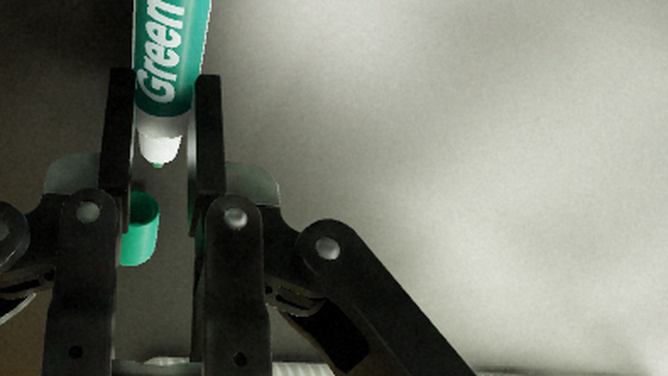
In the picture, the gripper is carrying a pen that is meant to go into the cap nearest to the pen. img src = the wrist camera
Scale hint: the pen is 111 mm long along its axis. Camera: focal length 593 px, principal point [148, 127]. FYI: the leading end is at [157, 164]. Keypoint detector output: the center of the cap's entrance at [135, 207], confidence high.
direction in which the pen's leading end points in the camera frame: [-0.05, 0.67, 0.74]
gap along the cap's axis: 0.027 m
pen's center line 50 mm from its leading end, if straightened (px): [171, 29]
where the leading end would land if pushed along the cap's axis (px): [151, 216]
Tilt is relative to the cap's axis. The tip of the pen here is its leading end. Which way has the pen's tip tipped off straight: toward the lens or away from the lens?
Away from the lens, by 4°.
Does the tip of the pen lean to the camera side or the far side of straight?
It leans to the far side, by 4°.
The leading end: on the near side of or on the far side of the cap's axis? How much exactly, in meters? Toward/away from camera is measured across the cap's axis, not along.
near side, 0.003 m
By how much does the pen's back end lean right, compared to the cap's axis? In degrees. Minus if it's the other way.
-1
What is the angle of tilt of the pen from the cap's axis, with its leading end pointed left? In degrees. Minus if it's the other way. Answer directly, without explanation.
-1
